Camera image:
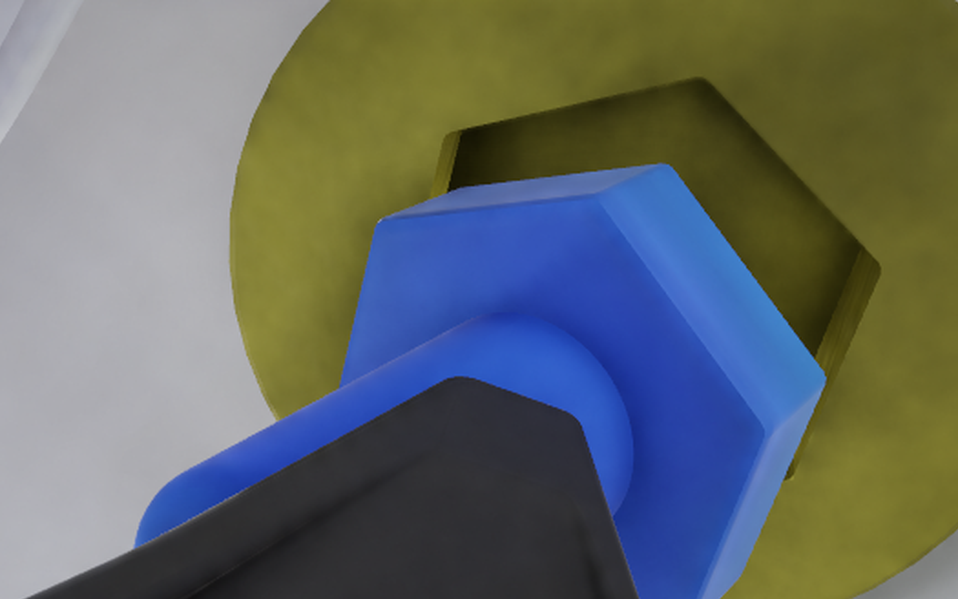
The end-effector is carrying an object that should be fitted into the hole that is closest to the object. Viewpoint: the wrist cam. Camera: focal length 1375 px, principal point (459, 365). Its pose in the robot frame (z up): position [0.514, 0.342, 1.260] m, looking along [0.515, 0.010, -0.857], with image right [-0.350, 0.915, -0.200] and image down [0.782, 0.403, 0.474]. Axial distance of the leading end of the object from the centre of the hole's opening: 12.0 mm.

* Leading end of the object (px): (597, 380)
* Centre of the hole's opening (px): (624, 313)
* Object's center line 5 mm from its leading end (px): (573, 396)
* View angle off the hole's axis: 27 degrees
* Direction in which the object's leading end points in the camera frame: [0.55, -0.31, 0.77]
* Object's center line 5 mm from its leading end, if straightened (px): (591, 404)
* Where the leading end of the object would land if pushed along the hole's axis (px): (609, 327)
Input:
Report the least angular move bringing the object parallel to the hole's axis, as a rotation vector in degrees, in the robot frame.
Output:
[-23, -2, 0]
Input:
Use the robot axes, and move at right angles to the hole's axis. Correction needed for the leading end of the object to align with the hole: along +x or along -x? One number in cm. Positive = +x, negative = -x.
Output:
-0.23
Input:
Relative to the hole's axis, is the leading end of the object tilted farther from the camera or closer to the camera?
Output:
Farther
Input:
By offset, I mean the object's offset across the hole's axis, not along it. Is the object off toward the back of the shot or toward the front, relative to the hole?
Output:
Toward the back
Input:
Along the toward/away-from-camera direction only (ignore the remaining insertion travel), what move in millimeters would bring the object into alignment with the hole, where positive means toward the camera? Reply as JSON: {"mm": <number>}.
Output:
{"mm": 2.1}
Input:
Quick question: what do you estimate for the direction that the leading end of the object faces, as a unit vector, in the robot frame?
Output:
[-0.04, 0.39, -0.92]
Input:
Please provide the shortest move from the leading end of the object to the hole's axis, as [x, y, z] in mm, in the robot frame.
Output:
[-2.3, 0.8, 0.0]
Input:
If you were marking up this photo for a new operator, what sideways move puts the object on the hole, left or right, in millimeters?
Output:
Right, 1.2 mm
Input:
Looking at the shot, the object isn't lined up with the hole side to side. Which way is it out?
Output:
Left
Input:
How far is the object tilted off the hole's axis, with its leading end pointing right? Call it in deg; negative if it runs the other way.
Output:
23
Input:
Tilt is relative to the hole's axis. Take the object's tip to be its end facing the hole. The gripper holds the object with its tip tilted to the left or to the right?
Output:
The tip is tilted to the right.
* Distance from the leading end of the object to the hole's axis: 0.24 cm
